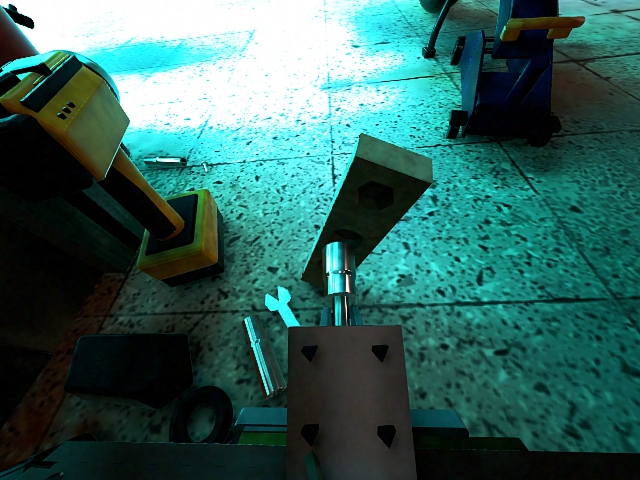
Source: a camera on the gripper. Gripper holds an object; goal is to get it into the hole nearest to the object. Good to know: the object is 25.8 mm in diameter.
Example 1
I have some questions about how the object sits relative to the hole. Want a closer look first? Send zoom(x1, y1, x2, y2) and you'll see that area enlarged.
zoom(260, 190, 430, 360)
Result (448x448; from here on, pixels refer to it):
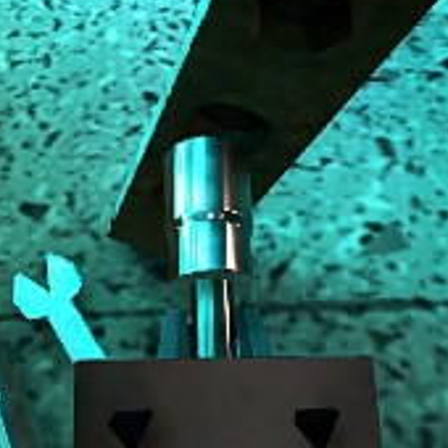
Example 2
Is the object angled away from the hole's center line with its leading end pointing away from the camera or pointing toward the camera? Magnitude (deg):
away, 2°
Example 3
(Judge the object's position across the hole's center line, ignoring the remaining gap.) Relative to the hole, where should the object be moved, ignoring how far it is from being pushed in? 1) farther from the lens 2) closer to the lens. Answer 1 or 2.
2
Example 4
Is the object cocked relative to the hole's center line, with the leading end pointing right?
no
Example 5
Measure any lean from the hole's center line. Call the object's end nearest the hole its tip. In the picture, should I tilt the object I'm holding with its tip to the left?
No
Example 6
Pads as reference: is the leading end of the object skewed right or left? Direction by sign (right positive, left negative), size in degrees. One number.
-1
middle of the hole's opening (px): [228, 130]
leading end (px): [205, 158]
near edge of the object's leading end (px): [210, 135]
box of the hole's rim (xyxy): [185, 103, 273, 155]
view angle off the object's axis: 57°
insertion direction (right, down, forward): [0.23, -0.81, 0.54]
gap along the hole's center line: 10.8 mm
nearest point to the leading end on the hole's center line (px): [222, 158]
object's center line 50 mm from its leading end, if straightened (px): [170, 310]
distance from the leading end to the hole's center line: 5.7 mm
